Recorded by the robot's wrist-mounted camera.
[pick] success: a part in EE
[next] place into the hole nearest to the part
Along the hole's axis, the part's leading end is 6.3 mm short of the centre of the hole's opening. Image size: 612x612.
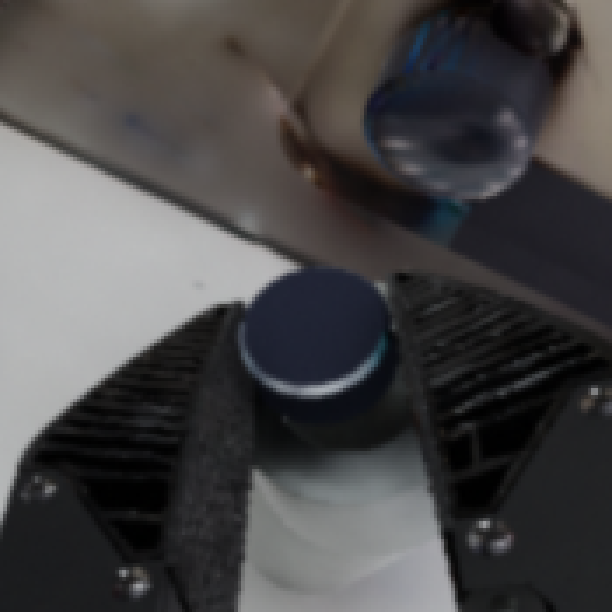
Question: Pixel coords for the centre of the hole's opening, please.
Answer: [350, 385]

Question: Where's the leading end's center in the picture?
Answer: [325, 363]

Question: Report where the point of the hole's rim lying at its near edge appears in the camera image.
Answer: [371, 450]

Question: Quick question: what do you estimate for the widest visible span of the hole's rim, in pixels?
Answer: 152 px

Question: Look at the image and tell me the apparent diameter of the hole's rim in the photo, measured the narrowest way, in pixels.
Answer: 129 px

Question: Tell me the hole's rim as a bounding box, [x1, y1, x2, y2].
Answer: [276, 322, 427, 452]

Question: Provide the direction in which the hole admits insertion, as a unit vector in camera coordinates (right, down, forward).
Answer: [0.26, 0.53, 0.81]

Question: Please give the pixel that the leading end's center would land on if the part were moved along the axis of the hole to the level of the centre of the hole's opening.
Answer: [330, 380]
